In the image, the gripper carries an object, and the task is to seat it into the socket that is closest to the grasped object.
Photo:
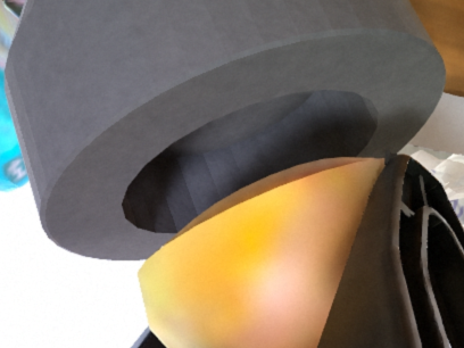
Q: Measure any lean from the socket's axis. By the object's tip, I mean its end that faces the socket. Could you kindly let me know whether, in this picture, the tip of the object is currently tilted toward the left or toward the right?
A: The tip is tilted toward the left.

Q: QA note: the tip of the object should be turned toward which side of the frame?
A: Right

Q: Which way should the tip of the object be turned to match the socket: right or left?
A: Right

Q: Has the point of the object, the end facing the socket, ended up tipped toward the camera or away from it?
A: Toward the camera

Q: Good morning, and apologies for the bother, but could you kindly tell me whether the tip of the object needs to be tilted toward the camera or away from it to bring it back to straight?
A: Away

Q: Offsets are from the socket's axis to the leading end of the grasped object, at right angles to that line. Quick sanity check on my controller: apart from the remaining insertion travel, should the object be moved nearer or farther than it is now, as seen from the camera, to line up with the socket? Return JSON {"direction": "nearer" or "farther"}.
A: {"direction": "farther"}

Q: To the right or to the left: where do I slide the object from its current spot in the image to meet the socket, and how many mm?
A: To the right, 1 mm
